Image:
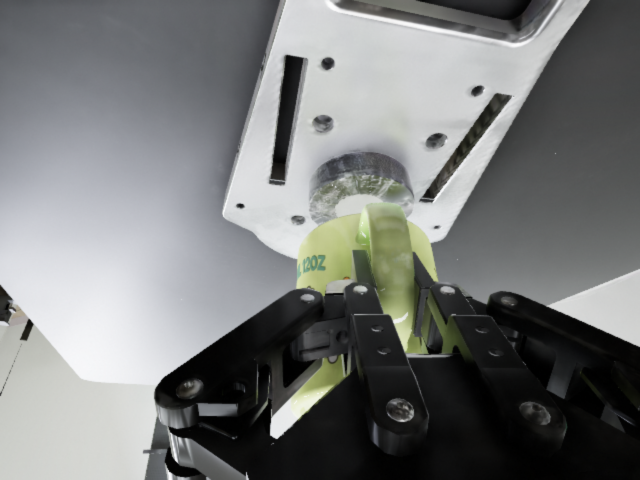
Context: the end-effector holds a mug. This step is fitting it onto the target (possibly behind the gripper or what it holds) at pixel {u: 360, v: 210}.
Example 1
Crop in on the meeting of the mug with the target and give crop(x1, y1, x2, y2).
crop(270, 110, 460, 300)
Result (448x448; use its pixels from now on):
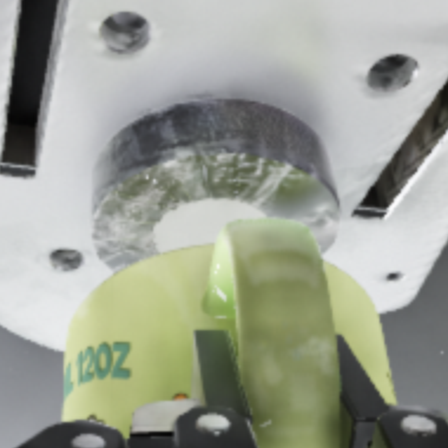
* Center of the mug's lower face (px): (220, 346)
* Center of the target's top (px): (213, 237)
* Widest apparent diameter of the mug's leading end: 314 px
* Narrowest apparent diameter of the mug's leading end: 186 px
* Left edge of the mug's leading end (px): (68, 357)
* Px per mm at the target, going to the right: 3.5
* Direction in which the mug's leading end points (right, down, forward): [0.01, -0.78, 0.63]
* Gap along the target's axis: 31.0 mm
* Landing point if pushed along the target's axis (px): (213, 254)
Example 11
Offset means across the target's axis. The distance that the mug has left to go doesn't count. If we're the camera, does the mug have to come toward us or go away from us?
toward us
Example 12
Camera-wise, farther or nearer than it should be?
Farther
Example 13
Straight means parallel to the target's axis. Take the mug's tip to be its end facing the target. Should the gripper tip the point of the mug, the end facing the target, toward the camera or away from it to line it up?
Toward the camera
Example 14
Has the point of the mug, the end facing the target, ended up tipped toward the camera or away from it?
Away from it
